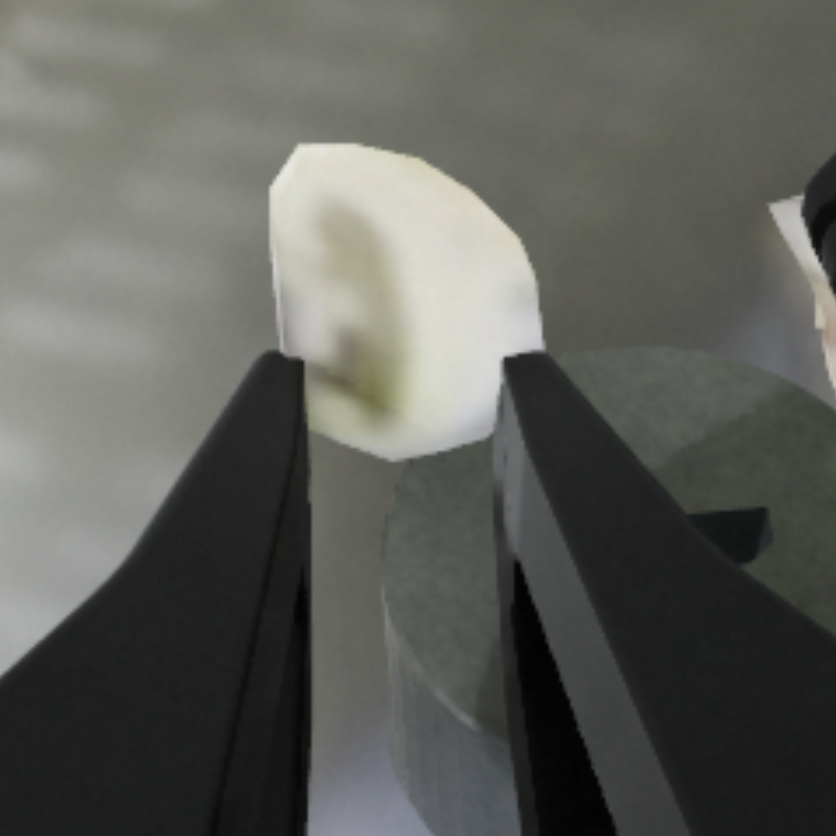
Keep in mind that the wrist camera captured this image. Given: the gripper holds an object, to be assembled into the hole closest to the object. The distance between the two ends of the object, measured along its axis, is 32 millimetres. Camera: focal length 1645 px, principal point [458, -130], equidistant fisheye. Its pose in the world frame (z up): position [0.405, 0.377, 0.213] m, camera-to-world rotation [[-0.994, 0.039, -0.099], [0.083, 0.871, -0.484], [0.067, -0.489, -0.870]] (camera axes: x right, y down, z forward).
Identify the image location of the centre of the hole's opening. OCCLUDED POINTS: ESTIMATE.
[654, 545]

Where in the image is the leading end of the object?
[433, 448]

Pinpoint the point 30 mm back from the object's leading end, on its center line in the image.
[364, 160]

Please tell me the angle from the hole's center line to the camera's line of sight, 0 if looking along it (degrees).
34°

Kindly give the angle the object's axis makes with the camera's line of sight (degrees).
36°

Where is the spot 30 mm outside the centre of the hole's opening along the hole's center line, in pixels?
[684, 331]

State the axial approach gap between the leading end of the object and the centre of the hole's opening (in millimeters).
30 mm

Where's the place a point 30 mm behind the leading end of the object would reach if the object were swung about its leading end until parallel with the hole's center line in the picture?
[423, 146]

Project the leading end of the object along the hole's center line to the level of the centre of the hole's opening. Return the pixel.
[439, 649]

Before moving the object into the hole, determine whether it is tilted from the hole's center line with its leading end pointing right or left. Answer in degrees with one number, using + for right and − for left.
+7

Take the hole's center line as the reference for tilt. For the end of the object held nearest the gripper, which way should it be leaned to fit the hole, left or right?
right

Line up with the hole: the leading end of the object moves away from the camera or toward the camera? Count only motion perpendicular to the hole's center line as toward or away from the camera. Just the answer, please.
away

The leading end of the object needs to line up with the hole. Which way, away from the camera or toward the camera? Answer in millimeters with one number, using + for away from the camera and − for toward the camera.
+12

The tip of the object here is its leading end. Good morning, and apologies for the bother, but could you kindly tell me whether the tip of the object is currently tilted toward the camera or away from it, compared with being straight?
Away

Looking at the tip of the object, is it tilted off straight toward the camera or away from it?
Away

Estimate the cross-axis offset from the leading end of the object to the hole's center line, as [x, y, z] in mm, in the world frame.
[-20.3, -7.9, -3.5]

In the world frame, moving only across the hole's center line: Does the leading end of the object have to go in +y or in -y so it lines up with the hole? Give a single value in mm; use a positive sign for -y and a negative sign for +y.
+8
